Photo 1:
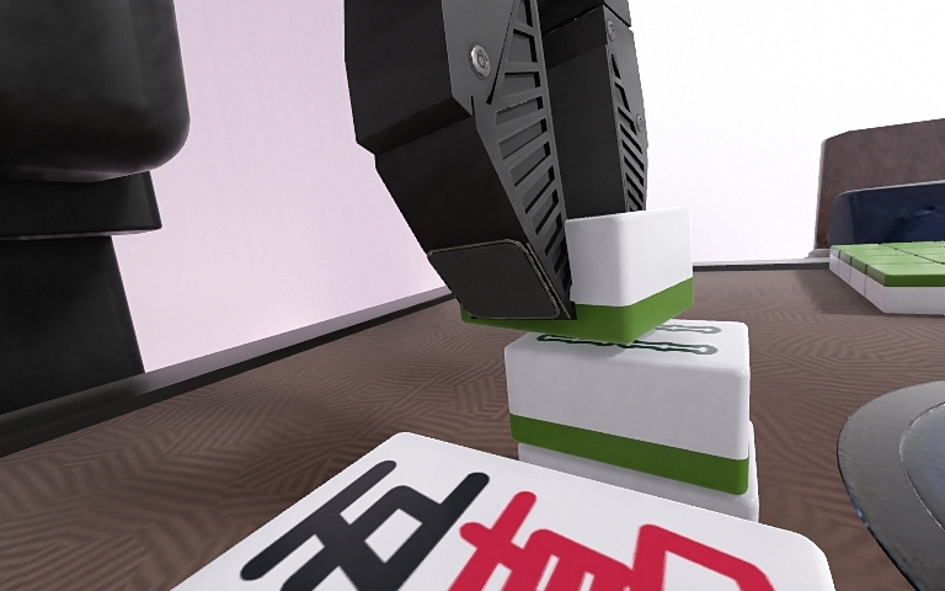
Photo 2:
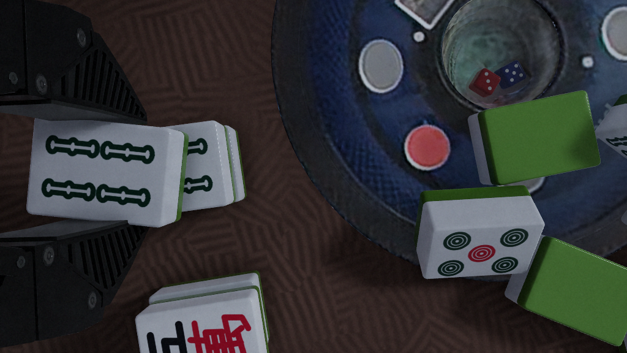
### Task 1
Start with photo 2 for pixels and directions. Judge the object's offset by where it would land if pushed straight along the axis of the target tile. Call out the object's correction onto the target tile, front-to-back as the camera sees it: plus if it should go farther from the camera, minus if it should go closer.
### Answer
-14.3 mm
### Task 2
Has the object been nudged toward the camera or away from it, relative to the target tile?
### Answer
Away from it
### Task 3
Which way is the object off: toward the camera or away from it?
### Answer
Away from the camera, 14.3 mm.
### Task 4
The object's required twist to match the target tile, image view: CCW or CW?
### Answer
CCW
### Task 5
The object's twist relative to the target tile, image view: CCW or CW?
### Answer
CW
